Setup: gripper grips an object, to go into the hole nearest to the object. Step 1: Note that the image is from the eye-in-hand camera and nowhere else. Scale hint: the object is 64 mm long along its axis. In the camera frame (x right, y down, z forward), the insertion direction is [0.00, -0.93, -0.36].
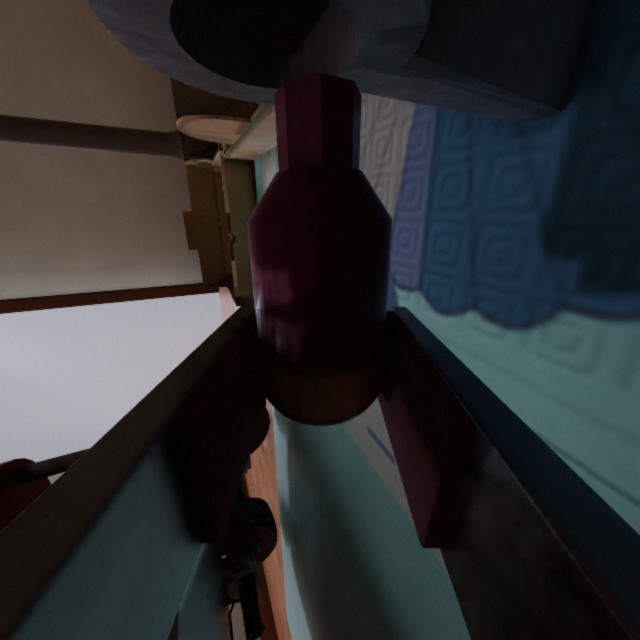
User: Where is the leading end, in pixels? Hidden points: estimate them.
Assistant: (318, 95)
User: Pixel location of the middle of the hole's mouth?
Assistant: (270, 47)
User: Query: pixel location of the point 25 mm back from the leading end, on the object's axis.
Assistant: (320, 236)
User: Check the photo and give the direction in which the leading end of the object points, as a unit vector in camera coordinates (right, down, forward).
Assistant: [-0.02, -0.94, -0.35]
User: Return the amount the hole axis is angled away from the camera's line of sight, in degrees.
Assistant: 65.9
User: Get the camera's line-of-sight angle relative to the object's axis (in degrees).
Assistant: 70.4
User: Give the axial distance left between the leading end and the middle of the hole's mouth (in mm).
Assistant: 7.6
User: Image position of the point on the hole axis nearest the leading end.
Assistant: (273, 99)
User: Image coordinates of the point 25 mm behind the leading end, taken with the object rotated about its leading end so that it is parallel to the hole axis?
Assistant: (317, 236)
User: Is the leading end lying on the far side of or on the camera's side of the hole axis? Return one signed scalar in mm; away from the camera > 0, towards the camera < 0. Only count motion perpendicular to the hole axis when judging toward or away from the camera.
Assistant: -2.8
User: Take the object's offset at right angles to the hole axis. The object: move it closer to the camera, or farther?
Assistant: Farther
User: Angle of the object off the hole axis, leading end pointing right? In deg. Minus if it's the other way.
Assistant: -1.2
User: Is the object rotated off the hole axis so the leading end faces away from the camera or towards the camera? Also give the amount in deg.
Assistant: 0.7° away
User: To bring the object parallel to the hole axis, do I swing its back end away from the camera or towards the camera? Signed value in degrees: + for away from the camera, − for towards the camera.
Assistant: 0.7
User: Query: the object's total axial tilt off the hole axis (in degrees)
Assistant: 1.4
